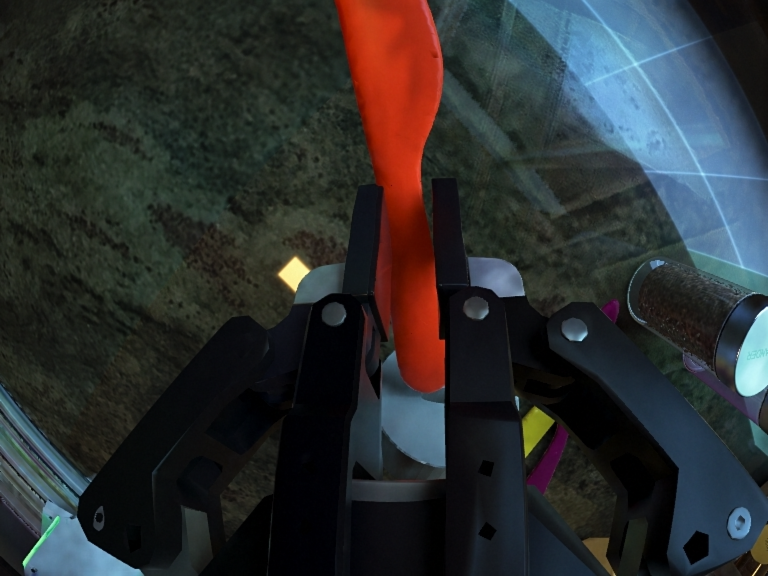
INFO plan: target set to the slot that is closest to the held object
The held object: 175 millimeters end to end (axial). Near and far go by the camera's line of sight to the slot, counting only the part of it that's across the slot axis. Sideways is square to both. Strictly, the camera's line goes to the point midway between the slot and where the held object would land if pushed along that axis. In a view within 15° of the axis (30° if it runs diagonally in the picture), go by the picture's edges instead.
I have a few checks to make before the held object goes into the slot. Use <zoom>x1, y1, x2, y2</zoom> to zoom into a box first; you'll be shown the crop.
<zoom>320, 240, 550, 470</zoom>
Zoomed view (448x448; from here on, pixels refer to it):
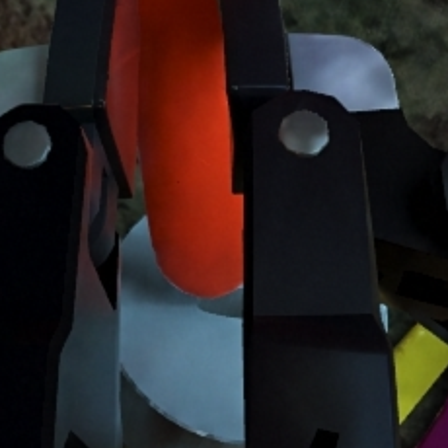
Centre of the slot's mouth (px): [250, 303]
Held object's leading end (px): [211, 295]
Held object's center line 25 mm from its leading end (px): [200, 209]
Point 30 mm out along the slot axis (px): [285, 228]
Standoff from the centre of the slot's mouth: 7.2 mm
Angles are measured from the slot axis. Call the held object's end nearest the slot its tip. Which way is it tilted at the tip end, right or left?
right
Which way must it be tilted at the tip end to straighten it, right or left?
left
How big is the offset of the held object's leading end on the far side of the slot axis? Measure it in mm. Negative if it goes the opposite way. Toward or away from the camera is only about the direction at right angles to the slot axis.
-5.9
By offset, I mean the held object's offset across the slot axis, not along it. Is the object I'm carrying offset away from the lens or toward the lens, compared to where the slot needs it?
It's offset toward the lens.
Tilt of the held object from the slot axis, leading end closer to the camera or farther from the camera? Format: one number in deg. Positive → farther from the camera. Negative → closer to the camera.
-5
